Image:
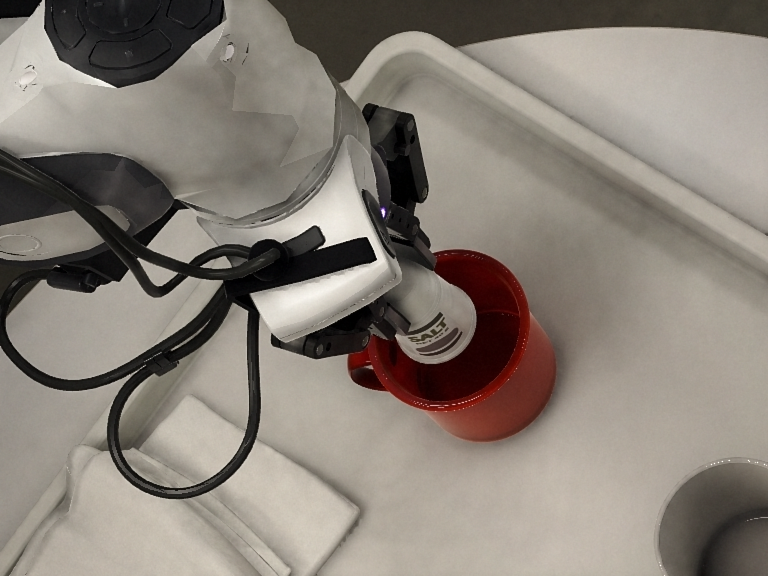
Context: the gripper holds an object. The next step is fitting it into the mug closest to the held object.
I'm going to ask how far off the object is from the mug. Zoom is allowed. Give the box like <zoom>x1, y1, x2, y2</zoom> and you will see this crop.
<zoom>290, 170, 610, 490</zoom>
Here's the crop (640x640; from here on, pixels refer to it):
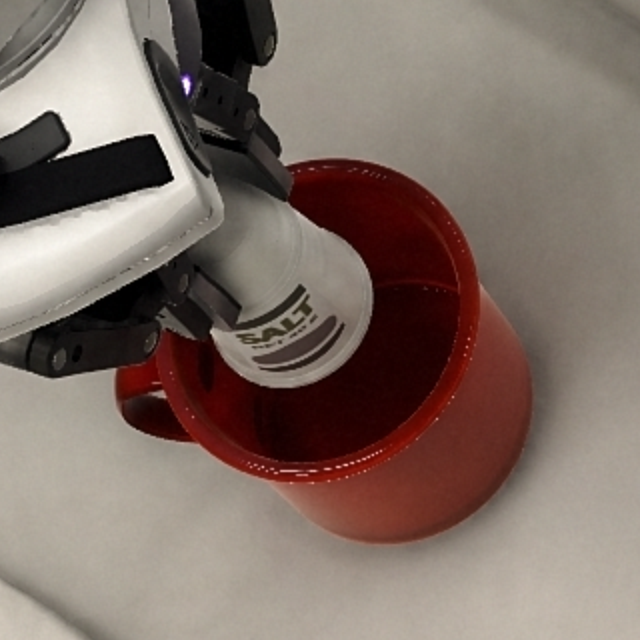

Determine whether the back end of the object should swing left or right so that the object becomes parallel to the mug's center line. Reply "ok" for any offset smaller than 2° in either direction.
ok

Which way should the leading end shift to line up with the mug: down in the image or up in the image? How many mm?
Down, 2.0 mm

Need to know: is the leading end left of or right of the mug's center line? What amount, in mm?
Left, 5.4 mm
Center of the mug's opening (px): (314, 315)
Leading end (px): (292, 308)
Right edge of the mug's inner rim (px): (462, 297)
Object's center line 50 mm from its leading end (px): (231, 245)
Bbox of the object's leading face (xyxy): [212, 228, 373, 388]
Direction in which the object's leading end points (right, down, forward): [0.34, 0.34, 0.88]
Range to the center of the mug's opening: 141.1 cm
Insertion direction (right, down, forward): [0.33, 0.34, 0.88]
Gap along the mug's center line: 2.4 mm
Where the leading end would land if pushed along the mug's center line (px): (295, 310)
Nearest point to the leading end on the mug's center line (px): (311, 312)
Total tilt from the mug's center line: 1°
